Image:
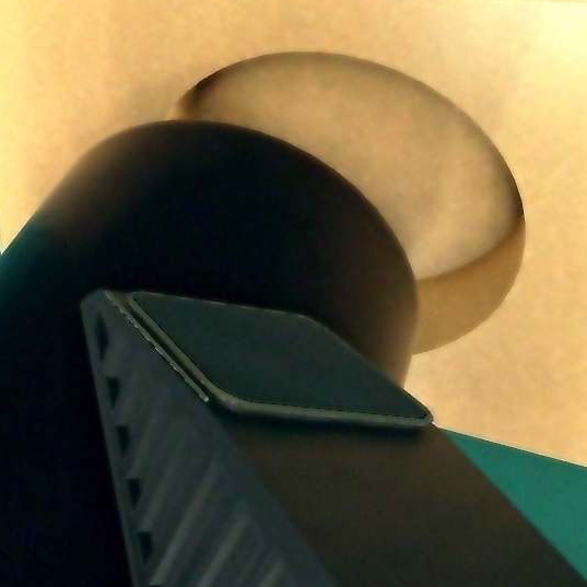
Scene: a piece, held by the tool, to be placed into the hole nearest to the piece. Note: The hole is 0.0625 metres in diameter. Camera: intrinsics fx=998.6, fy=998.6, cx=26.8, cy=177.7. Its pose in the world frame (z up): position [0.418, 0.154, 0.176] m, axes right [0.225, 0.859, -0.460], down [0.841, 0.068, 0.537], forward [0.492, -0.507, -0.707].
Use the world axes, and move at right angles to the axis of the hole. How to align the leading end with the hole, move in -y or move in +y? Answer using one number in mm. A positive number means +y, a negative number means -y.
+11
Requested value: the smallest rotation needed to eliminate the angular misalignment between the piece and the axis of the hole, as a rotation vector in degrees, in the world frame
[0, 0, 0]
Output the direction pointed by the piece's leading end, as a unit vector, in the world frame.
[-0.01, 0.00, -1.00]
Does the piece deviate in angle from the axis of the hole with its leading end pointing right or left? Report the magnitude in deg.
0 deg
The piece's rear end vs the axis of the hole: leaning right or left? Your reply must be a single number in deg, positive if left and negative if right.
0
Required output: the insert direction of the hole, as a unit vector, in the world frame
[0.00, 0.00, -1.00]
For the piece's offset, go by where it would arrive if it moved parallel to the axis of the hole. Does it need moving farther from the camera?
No.
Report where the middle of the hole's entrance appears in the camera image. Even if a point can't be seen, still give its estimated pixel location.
(320, 217)
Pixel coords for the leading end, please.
(221, 279)
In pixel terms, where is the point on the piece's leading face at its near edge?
(285, 137)
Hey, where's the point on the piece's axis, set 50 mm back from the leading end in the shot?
(96, 522)
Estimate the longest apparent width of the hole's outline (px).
388 px
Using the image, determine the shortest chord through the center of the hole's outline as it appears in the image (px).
295 px
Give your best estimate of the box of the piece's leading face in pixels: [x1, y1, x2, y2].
[52, 116, 420, 418]
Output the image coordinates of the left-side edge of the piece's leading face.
(55, 199)
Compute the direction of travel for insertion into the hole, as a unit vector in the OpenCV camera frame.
[0.46, -0.54, 0.71]
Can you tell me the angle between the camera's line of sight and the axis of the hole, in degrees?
38 deg
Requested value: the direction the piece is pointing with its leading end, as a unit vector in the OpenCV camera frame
[0.45, -0.54, 0.71]
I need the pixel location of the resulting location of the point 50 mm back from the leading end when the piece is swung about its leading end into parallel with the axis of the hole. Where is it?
(94, 520)
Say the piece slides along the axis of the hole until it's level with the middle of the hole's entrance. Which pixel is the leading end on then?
(257, 212)
